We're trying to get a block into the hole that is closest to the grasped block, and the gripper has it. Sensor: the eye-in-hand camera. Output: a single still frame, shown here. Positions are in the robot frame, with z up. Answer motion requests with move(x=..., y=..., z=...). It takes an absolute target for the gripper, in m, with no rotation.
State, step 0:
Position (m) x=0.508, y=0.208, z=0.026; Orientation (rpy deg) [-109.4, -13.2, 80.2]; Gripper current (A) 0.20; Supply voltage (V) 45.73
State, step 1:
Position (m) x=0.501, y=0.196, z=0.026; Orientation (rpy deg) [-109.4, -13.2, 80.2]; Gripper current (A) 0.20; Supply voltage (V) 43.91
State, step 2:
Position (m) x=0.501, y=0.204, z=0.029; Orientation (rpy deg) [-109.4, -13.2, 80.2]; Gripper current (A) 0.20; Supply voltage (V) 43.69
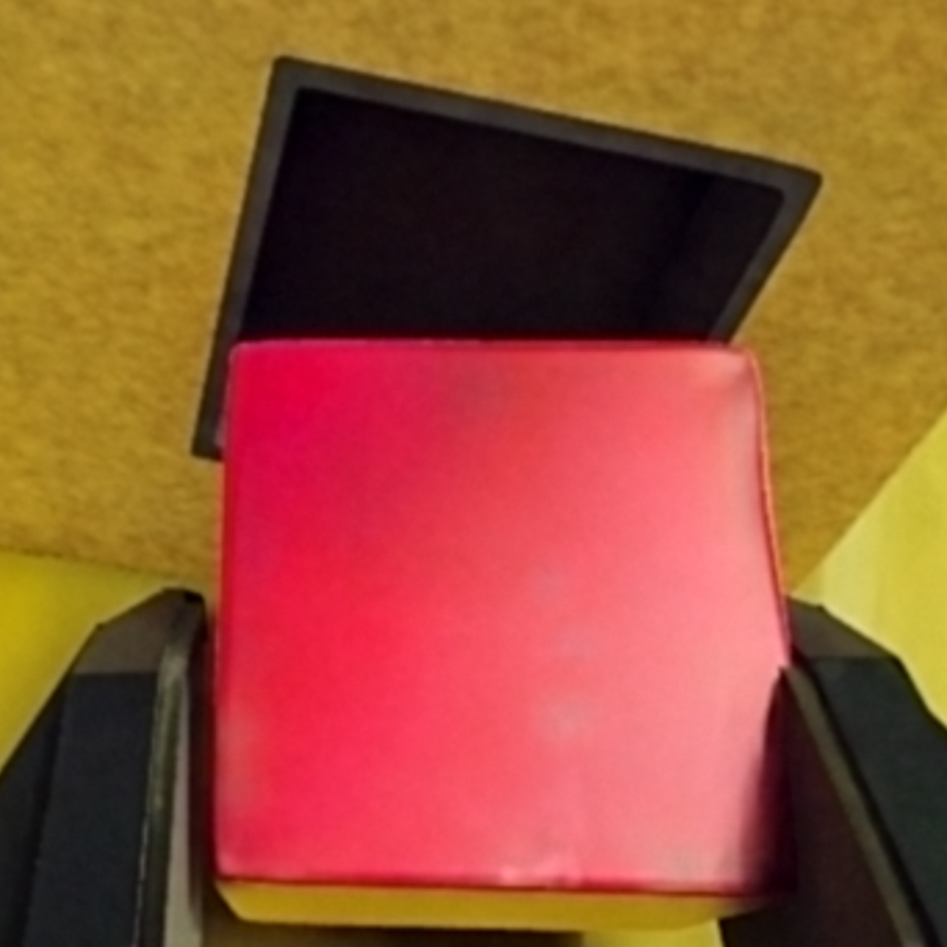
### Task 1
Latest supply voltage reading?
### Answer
43.69 V

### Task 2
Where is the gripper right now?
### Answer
x=0.501, y=0.204, z=0.029
